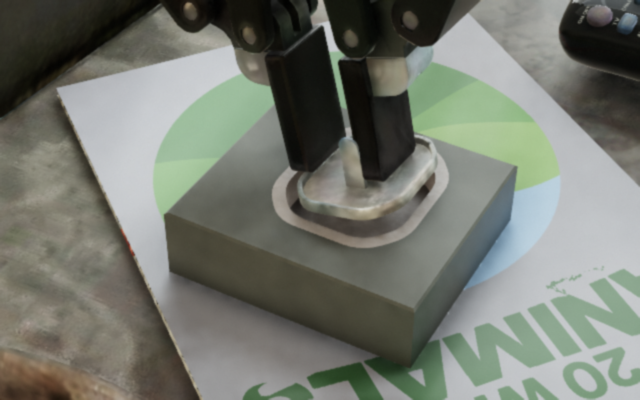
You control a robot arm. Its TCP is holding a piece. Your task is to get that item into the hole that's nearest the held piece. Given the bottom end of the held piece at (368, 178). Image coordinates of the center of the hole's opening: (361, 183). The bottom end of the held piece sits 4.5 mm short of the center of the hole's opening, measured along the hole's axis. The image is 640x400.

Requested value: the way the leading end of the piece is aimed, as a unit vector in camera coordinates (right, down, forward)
[0.18, 0.83, 0.53]
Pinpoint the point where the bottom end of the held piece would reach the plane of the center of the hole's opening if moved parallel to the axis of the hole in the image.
(368, 190)
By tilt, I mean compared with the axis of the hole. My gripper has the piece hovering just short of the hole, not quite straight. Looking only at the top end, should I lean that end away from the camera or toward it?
Toward the camera.
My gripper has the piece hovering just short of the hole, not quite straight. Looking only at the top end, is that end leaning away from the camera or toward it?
Away from the camera.
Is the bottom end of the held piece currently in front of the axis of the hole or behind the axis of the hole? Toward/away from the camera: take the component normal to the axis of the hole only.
In front
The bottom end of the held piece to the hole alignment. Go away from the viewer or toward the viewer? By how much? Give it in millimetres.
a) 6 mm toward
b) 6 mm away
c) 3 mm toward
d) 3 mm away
d
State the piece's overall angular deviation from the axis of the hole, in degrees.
13 degrees
